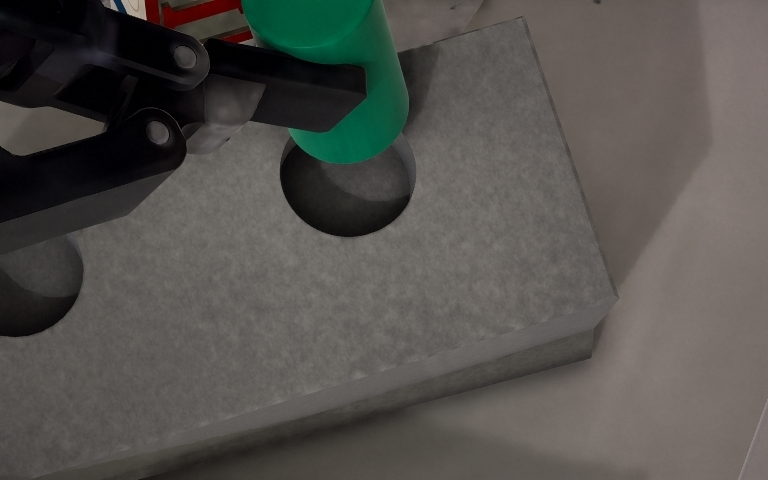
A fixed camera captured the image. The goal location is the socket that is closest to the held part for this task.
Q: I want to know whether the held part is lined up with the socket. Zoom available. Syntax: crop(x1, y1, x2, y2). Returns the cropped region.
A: crop(180, 0, 560, 380)
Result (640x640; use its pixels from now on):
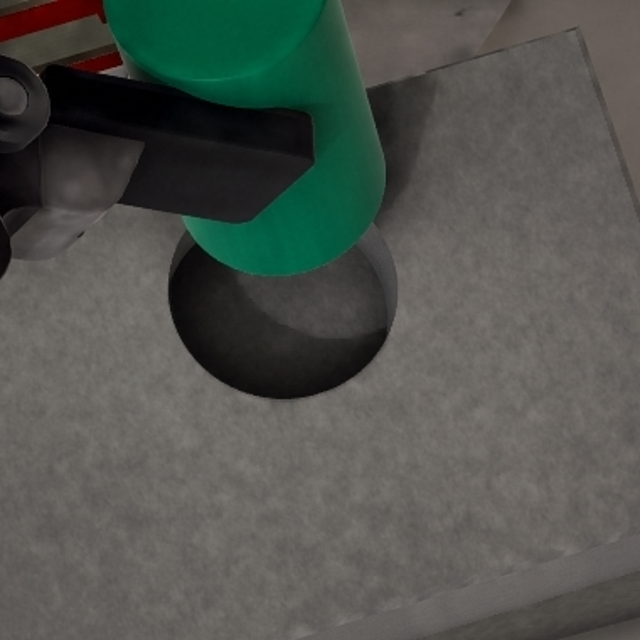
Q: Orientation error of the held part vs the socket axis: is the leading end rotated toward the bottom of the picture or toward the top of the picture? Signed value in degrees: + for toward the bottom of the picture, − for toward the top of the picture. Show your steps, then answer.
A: Leading end at (281, 182)
50 mm back along its center line: (220, 19)
If it were straight, that would be at (304, 87)
The difference has a component of 71.7 px toward the top of the picture
At about 7.61 px/mm, that's 71.7 / 7.61 = 9.4 mm
Its back end leans asin(9.4 / 50) = 11° that way, so its leading end points toward the bottom of the picture
=> 11
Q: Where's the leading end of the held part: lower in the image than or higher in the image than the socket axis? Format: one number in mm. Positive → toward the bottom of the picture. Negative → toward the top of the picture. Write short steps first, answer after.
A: Leading end at (281, 182), socket at (283, 289)
Gap along the axis ≈ 7.4 mm
Pushed straight in, it lands at (278, 195)
Its miss has a component of 93.5 px toward the top of the picture
Scale that way ≈ 7.04 px/mm
Offset = 93.5 / 7.04 = 13.3 mm
=> -13.3
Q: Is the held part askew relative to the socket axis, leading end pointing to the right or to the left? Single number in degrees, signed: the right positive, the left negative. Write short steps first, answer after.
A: Leading end at (281, 182)
50 mm back along its center line: (220, 19)
If it were straight, that would be at (304, 87)
The difference has a component of 82.8 px to the left
At about 7.86 px/mm, that's 82.8 / 7.86 = 10.5 mm
Its back end leans asin(10.5 / 50) = 12° that way, so its leading end points to the right
=> 12
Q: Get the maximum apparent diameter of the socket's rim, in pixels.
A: 230 px
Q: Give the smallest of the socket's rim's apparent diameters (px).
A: 217 px
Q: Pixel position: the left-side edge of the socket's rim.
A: (167, 287)
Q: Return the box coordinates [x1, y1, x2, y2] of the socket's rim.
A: [168, 180, 397, 398]
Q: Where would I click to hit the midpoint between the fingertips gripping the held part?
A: (276, 60)
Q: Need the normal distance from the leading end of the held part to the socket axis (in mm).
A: 13.3 mm
